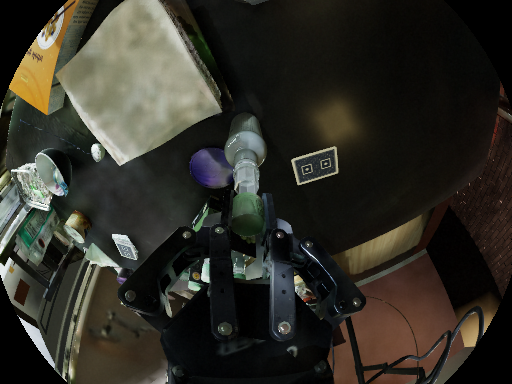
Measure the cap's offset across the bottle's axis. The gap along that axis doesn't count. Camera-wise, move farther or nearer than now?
Nearer
